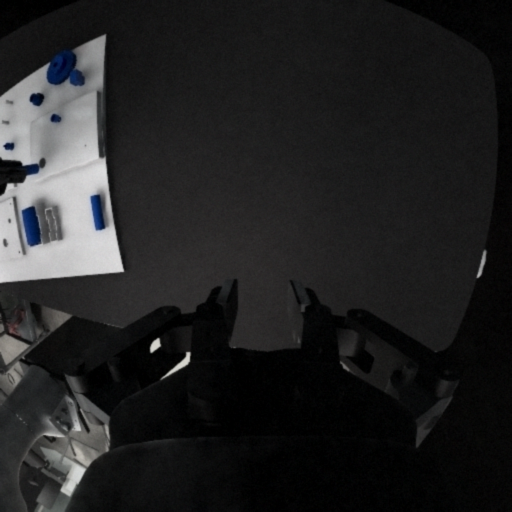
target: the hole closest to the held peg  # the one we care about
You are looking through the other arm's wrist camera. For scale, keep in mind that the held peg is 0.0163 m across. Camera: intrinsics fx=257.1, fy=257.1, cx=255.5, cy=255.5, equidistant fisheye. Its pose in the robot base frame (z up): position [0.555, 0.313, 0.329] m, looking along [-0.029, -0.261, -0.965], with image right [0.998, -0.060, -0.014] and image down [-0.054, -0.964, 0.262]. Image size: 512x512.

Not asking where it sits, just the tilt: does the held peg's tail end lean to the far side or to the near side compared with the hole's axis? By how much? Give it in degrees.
Hard to tell from this view: somewhere between 8.0 degrees to the far side and 42.0 degrees to the far side. A closer look or another angle would help.
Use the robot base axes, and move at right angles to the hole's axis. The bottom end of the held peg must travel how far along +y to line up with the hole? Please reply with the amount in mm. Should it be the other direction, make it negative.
8
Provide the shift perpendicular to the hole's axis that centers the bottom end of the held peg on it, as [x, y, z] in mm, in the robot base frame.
[3.7, 8.0, 0.0]
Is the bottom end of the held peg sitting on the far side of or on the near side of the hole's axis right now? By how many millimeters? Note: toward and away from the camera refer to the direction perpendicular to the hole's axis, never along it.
Unclear from this view: probably between 3 mm to the near side and 9 mm to the far side. A closer look or another angle would help.
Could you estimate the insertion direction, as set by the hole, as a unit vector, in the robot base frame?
[0.00, 0.00, -1.00]
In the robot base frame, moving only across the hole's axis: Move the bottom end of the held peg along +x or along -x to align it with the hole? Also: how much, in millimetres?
Unclear from this view: probably between 4 mm -x and 7 mm +x. A closer look or another angle would help.
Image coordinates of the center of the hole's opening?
(42, 163)
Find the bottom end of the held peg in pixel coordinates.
(37, 168)
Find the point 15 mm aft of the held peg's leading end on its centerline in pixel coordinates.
(29, 169)
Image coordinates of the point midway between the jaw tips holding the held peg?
(18, 171)
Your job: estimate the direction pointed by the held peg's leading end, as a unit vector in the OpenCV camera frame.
[0.25, -0.35, 0.90]
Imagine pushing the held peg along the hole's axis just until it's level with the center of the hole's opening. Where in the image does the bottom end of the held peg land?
(41, 168)
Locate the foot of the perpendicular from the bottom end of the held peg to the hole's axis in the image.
(38, 162)
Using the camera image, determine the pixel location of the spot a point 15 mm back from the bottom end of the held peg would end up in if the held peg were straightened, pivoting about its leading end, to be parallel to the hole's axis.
(30, 168)
